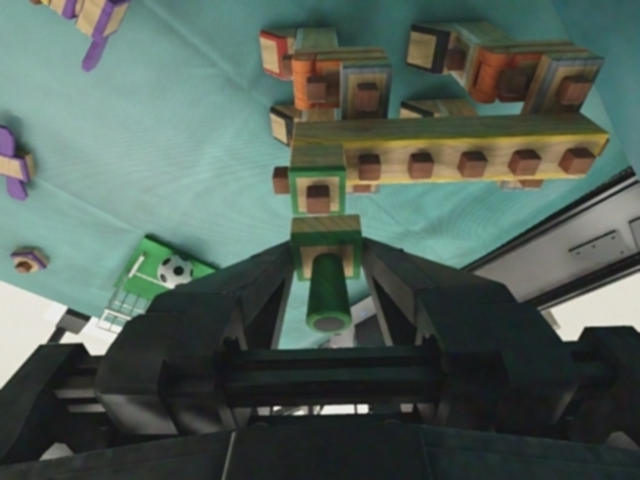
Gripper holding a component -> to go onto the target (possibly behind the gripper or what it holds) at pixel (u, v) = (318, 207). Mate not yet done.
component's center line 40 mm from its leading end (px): [328, 308]
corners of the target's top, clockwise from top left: [305, 197], [329, 197], [329, 215], [307, 216]
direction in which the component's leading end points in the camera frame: [0.00, -0.75, 0.66]
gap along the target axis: 24 mm
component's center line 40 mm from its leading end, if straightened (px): [328, 303]
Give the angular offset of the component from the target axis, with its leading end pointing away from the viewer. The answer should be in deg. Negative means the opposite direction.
-5
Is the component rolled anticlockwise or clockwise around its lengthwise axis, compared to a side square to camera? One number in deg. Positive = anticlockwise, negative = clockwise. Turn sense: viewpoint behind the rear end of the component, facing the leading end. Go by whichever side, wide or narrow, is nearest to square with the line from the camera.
2
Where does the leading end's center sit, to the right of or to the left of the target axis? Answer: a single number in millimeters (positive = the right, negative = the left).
4
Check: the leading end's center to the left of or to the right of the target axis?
right
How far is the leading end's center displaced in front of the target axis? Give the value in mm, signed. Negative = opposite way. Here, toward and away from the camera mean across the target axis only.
0
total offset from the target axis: 4 mm
